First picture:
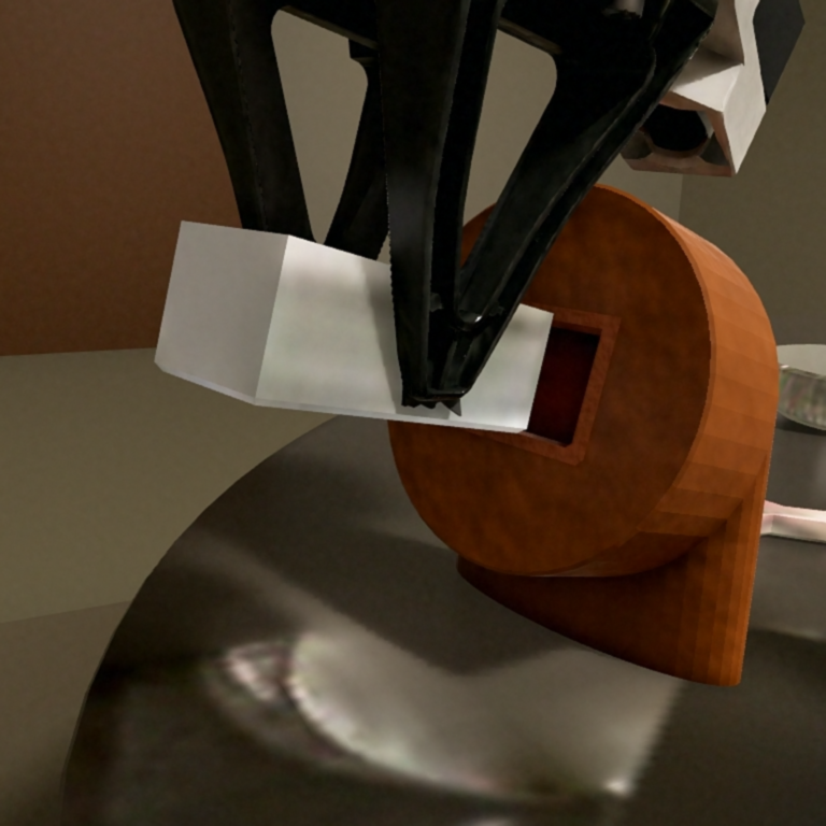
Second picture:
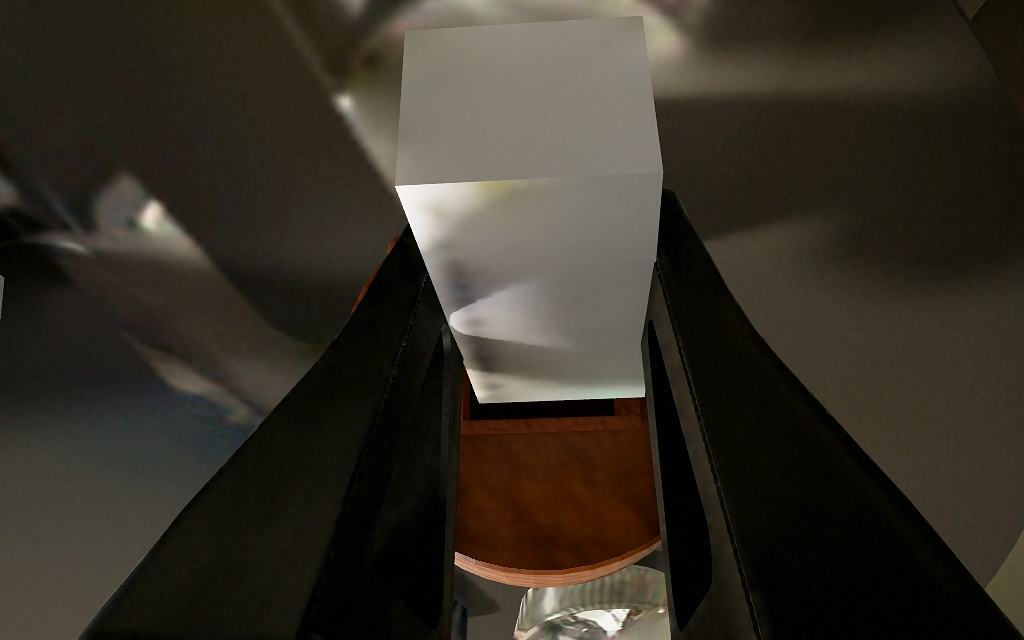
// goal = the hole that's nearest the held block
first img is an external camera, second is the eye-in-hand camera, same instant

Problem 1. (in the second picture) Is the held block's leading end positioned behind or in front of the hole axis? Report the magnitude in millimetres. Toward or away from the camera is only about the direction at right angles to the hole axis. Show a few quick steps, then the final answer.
The second picture: leading end at (558, 340), hole at (540, 359)
The first picture: leading end at (480, 360), hole at (525, 374)
Let g be the gap along the axis, d the offset away from the second picture's camera, and s the offset to the right in the second picture
s ≈ 3.6 mm
In the second picture it looks 3.5 mm out along the axis: 0.36 g + 0.93 d - 0.03 s = 3.5
In the first picture it looks 9.4 mm out along the axis: 0.61 g + 0.01 d + 0.79 s = 9.4
Solving: g = 10.8 mm, d = -0.3 mm
=> 0.3 mm in front
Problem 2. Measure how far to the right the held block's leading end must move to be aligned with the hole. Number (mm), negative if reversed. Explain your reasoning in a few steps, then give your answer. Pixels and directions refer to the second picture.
Leading end at (558, 340), hole at (540, 359)
Gap along the axis ≈ 10.7 mm
Pushed straight in, it lands at (557, 360)
Its miss has a component of 17.8 px to the right
Scale that way ≈ 4.91 px/mm
Offset = 17.8 / 4.91 = 3.6 mm
=> -3.6
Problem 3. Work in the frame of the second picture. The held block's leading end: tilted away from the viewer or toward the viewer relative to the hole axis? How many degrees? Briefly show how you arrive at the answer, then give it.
If it were straight, the held block would be seen about 22° from end-on
It's seen about 25° from end-on
Its rear end leans 25 - 22 = 3° away from the viewer, so its leading end points toward the viewer
=> 3 degrees toward
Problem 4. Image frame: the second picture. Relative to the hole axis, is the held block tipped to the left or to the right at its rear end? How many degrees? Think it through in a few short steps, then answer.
Leading end at (558, 340)
50 mm back along its center line: (555, 180)
If it were straight, that would be at (562, 195)
The difference has a component of 6.8 px to the left
At about 7.67 px/mm, that's 6.8 / 7.67 = 0.9 mm
Its rear end leans asin(0.9 / 50) = 1° that way, so its leading end points to the right
=> 1 degree left
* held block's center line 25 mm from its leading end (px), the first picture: (395, 343)
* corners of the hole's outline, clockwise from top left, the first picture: (484, 307), (602, 328), (570, 449), (456, 414)
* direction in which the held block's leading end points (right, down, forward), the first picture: [0.69, 0.08, 0.72]
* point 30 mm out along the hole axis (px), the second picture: (538, 296)
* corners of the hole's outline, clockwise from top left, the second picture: (463, 307), (612, 302), (622, 415), (462, 420)
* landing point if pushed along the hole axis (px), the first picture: (512, 369)
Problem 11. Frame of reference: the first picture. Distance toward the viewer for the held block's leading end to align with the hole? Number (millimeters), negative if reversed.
3.6
